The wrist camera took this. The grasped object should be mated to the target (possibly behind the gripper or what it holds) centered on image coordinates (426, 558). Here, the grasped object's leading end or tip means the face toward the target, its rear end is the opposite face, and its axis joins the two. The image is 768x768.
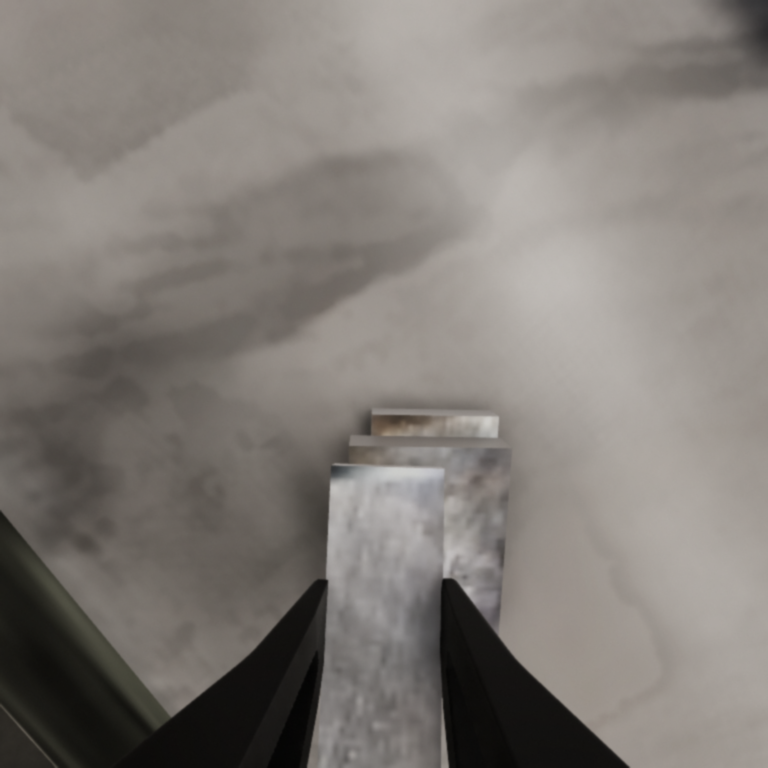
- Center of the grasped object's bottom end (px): [383, 610]
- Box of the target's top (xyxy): [344, 444, 513, 661]
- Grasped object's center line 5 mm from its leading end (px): [383, 618]
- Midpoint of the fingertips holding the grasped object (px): [384, 600]
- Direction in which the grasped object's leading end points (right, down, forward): [0.02, 0.13, 0.99]
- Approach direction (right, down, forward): [-0.04, -0.15, 0.99]
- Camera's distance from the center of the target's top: 14.7 cm
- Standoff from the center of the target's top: 26 mm
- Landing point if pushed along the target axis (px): [380, 556]
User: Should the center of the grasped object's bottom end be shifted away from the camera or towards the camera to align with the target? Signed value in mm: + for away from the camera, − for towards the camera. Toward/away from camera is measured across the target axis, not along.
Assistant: 3
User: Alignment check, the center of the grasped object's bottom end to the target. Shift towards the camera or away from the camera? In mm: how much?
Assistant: Away, 3 mm
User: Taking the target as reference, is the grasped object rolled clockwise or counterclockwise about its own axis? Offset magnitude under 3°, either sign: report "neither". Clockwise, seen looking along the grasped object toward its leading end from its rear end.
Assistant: neither
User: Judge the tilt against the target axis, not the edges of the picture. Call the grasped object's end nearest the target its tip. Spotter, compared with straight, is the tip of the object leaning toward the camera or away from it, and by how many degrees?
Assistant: Away from the camera, 16°
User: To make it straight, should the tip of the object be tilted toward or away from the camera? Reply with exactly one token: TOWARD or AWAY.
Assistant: TOWARD
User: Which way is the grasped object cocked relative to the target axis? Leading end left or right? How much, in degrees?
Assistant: Right, 1°
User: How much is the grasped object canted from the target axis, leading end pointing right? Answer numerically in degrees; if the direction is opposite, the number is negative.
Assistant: 1
